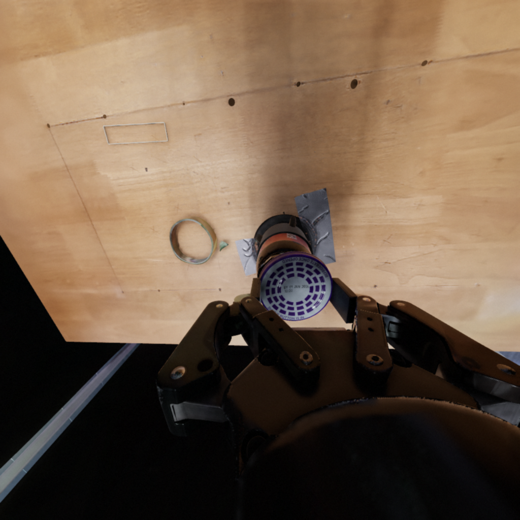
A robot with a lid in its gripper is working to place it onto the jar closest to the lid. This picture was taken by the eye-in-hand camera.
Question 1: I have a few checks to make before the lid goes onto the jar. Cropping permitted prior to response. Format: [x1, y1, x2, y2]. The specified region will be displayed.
[230, 200, 380, 350]
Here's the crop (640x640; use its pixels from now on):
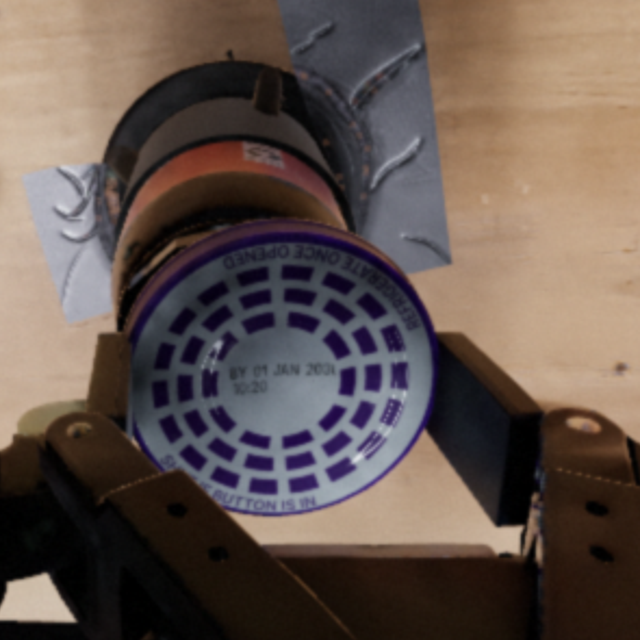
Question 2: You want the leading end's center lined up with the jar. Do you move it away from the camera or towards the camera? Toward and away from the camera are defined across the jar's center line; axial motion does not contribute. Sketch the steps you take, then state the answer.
Leading end at (273,366), jar at (235,349)
Gap along the axis ≈ 20.4 mm
Pushed straight on, it lands at (267,324)
Its miss has a component of 22.7 px towards the camera
Scale that way ≈ 3.66 px/mm
Offset = 22.7 / 3.66 = 6.2 mm
So: away
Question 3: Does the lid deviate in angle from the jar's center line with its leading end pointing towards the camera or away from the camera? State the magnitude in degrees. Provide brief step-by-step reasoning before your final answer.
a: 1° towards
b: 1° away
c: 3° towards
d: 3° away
If it were straight, the lid would be seen about 30° from end-on
It's seen about 29° from end-on
Its tail end leans 30 - 29 = 1° towards the camera, so its leading end points away from the camera
So: b
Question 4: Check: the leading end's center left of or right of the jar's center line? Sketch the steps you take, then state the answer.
Leading end at (273,366), jar at (235,349)
Gap along the axis ≈ 20.4 mm
Pushed straight on, it lands at (267,324)
Its miss has a component of 33.7 px right
Scale that way ≈ 4.15 px/mm
Offset = 33.7 / 4.15 = 8.1 mm
So: right
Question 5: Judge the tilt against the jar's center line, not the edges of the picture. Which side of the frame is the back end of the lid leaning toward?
Right
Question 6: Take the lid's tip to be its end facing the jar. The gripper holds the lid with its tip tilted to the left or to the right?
The tip is tilted to the left.
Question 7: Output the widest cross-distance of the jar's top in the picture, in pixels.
249
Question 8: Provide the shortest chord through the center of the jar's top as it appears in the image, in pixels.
215
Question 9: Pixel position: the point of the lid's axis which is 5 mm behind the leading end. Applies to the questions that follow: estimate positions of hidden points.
(277,377)
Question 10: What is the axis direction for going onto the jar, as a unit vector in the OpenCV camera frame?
[0.11, -0.36, 0.93]
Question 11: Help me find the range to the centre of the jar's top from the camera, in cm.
19.0 cm
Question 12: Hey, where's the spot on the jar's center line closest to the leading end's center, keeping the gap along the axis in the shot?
(237,393)
